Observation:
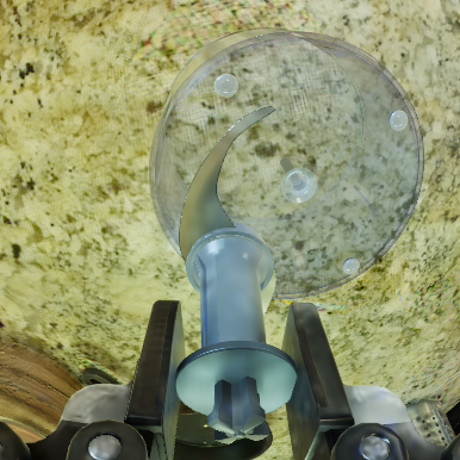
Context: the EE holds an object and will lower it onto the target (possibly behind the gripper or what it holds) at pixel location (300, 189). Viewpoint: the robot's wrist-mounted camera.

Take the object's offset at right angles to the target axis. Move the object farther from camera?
No

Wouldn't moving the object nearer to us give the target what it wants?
Yes

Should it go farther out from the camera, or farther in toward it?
Farther in toward the camera, 6 mm.

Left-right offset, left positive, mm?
32 mm

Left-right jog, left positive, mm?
-32 mm

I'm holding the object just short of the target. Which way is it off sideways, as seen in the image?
Left.

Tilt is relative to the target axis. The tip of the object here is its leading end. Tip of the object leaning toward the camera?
No
